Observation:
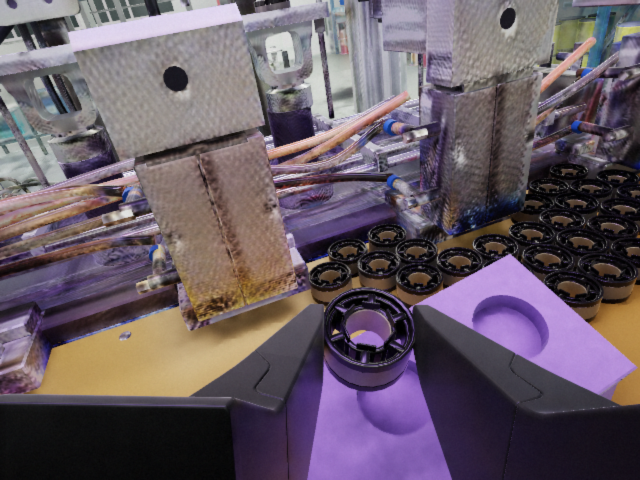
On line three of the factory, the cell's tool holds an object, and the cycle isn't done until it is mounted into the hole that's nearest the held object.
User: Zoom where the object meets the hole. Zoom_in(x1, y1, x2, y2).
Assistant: zoom_in(270, 270, 480, 480)
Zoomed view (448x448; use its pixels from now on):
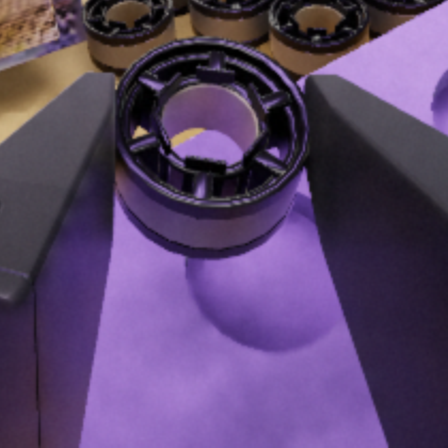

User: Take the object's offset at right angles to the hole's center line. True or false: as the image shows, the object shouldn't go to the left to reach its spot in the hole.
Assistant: True

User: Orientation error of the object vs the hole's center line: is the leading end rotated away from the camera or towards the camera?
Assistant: Towards

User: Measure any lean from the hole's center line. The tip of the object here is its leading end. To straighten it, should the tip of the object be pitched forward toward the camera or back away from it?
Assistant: The tip should be pitched back away from the camera.

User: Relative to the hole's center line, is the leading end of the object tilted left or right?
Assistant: Left

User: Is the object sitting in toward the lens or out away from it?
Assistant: out

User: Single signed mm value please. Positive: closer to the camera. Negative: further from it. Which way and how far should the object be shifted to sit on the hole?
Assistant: 2
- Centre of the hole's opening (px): (267, 262)
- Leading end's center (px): (203, 169)
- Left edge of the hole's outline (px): (184, 253)
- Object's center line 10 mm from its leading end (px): (208, 131)
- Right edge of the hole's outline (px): (352, 270)
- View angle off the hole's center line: 19°
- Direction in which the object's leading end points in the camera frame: [0.01, 0.71, 0.71]
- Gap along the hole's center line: 29 mm
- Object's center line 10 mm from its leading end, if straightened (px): (201, 137)
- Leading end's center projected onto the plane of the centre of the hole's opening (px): (206, 245)
